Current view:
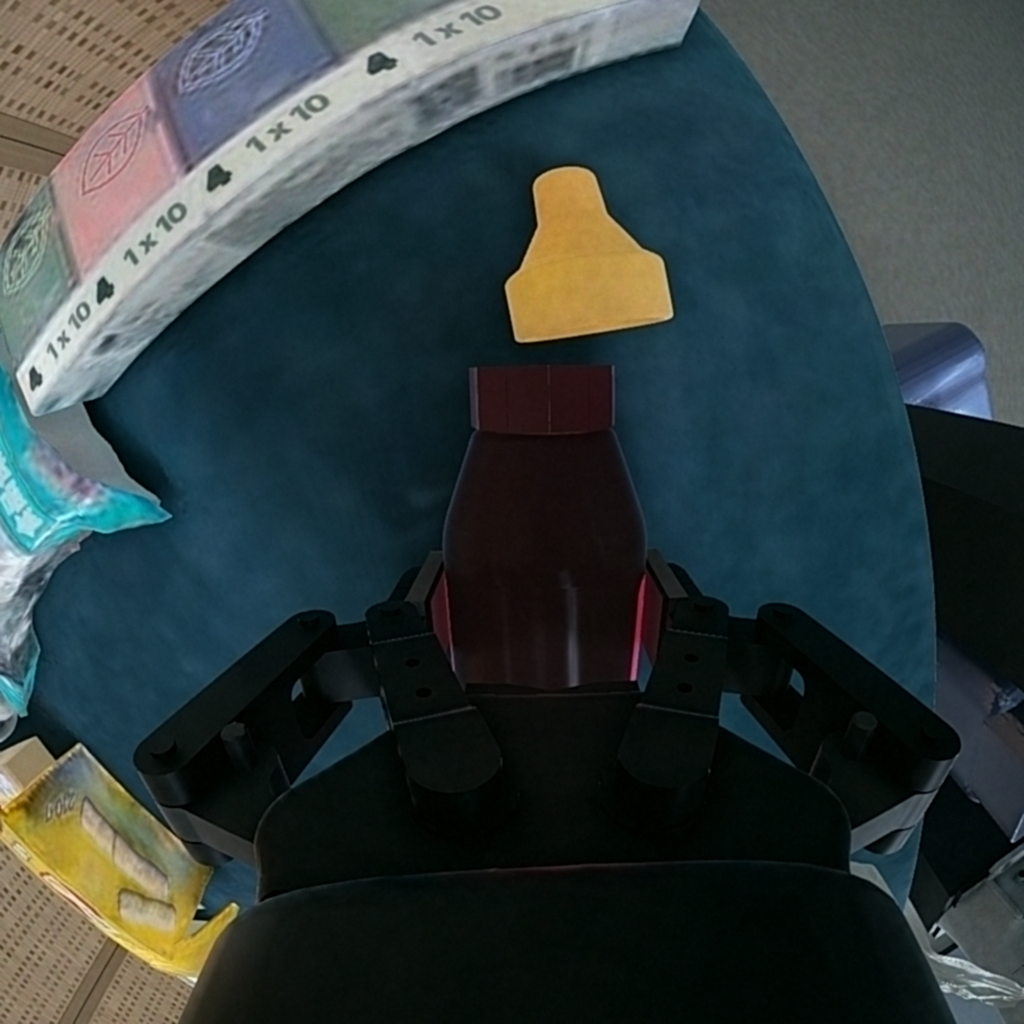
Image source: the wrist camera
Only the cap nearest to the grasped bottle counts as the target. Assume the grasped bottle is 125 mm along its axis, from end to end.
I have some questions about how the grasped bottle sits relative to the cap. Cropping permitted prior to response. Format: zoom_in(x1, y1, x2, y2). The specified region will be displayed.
zoom_in(170, 210, 780, 820)
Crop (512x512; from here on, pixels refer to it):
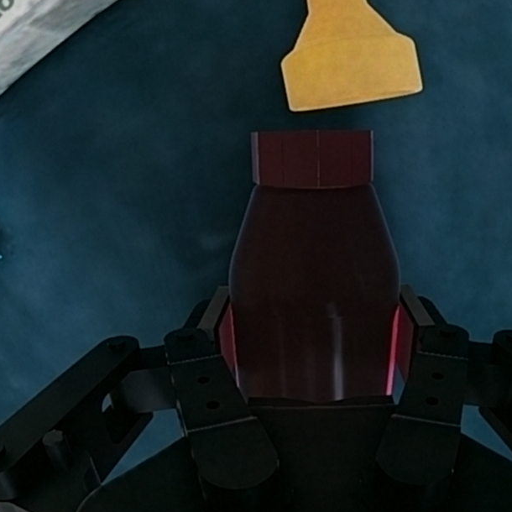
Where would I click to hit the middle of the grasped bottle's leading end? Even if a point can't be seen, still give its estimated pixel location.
(312, 130)
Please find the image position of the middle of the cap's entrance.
(356, 99)
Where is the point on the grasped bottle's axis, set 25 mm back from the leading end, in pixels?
(313, 210)
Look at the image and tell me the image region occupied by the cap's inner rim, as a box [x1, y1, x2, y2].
[298, 90, 415, 110]
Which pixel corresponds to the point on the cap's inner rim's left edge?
(297, 110)
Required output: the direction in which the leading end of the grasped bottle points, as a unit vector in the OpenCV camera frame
[-0.03, -0.96, -0.28]
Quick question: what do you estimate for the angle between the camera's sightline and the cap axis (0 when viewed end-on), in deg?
87 degrees
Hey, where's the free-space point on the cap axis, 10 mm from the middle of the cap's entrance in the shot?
(361, 130)
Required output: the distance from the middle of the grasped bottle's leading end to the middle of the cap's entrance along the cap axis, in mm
7.5 mm
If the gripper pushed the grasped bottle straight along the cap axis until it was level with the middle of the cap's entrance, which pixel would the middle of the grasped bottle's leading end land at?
(308, 106)
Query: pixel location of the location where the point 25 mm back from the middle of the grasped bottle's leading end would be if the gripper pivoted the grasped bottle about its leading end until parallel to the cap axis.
(326, 209)
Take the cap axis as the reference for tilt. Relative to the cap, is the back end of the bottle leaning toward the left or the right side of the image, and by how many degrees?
Toward the left side, 9 degrees
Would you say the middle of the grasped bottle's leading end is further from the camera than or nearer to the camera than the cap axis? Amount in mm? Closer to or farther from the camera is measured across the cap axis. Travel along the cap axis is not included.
Unclear from this view: probably between 18.0 mm nearer and 1.0 mm nearer. A closer look or another angle would help.
